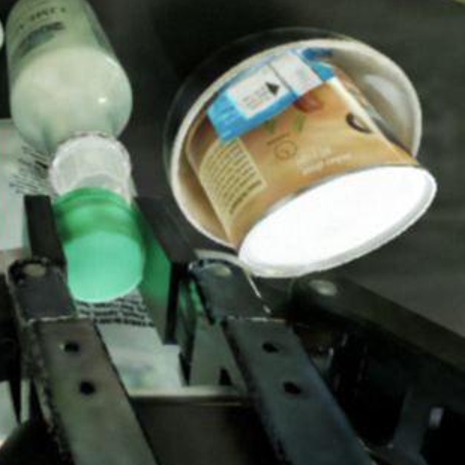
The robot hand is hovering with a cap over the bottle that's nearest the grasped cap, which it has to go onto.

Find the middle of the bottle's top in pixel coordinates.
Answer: (97, 199)
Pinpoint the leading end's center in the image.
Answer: (88, 223)
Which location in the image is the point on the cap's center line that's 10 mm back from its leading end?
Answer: (93, 246)
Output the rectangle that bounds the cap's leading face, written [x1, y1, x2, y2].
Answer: [43, 186, 132, 258]
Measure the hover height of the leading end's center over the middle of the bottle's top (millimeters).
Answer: 13.6
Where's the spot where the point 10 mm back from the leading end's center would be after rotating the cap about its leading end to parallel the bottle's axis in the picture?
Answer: (93, 246)
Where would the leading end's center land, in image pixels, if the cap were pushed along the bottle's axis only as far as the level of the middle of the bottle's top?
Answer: (81, 196)
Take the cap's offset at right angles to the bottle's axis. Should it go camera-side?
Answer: No.
